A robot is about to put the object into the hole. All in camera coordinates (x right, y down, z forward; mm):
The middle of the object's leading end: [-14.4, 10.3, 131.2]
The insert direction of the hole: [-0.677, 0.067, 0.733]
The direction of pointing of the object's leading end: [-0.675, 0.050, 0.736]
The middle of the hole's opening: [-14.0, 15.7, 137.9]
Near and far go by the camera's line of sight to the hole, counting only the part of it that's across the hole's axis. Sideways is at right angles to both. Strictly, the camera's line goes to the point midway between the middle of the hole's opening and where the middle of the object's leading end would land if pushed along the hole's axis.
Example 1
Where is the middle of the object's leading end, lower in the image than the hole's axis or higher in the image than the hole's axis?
higher
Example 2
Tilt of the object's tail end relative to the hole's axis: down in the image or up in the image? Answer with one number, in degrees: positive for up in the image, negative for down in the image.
-1
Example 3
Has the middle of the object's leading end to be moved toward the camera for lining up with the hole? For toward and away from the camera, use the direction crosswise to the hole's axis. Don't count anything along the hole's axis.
no
